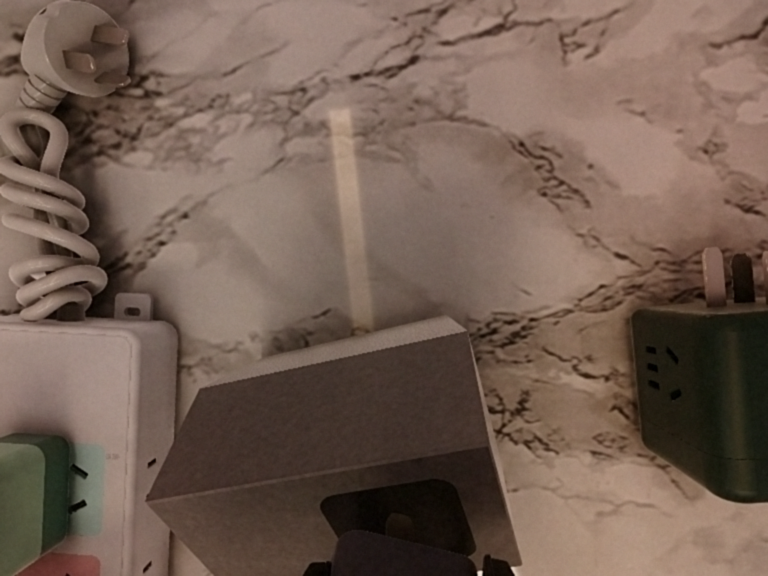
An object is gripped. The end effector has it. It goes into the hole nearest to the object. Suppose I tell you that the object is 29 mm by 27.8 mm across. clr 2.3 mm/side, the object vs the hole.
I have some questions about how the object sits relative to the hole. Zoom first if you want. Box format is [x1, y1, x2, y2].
[170, 256, 490, 576]
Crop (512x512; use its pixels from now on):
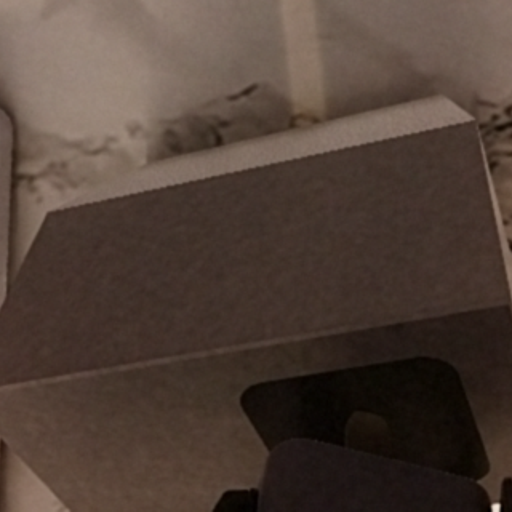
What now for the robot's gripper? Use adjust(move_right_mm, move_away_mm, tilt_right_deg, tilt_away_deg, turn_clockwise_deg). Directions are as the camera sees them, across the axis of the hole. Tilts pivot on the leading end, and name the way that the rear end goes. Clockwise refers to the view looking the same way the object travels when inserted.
adjust(2.0, 4.1, 0, 18, -32)
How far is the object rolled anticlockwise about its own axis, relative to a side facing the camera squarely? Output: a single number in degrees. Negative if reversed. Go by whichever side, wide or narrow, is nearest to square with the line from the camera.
-16
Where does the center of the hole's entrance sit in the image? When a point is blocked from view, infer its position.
[369, 436]
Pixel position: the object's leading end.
[355, 452]
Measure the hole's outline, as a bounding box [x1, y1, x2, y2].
[229, 351, 496, 506]
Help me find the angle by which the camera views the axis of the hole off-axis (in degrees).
59
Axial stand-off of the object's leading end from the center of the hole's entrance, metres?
0.0049 m
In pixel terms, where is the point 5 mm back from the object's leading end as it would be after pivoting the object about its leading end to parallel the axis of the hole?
[355, 488]
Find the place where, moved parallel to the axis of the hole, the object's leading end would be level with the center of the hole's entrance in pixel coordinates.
[356, 420]
